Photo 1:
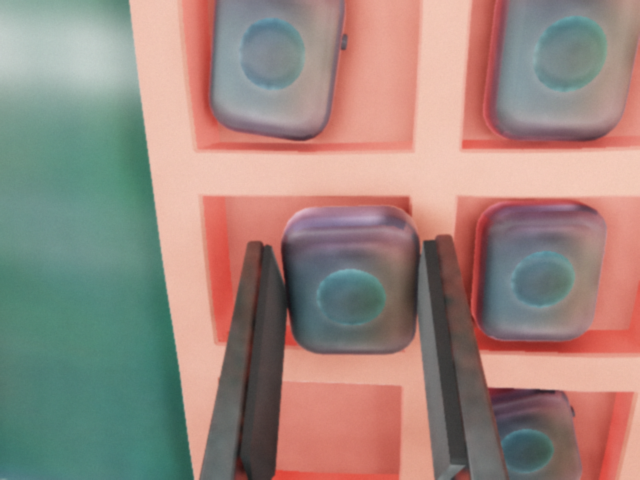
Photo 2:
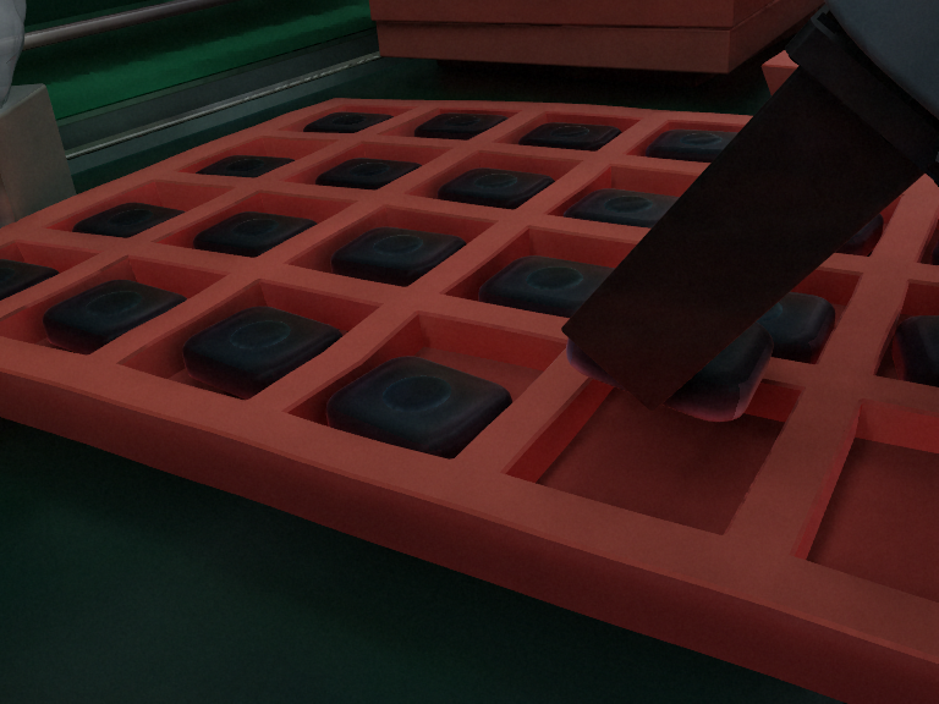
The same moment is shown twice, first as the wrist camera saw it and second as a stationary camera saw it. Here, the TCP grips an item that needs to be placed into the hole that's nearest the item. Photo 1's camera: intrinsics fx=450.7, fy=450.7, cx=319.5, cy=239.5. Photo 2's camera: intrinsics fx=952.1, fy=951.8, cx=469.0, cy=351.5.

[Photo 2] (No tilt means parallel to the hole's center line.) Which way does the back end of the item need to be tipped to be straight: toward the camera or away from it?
The back end needs to be tipped away from the camera.

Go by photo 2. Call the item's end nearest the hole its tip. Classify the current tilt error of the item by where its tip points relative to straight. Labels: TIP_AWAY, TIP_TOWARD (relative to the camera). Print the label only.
TIP_AWAY

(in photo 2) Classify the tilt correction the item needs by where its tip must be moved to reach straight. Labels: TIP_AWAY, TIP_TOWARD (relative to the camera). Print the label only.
TIP_TOWARD

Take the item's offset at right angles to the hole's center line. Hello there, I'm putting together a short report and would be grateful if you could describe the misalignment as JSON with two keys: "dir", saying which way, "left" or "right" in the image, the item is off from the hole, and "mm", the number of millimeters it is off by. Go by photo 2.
{"dir": "right", "mm": 0.7}

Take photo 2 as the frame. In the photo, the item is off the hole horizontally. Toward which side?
The right side

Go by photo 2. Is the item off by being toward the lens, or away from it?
Away from the lens, 15.9 mm.

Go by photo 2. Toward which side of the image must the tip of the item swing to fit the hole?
Right
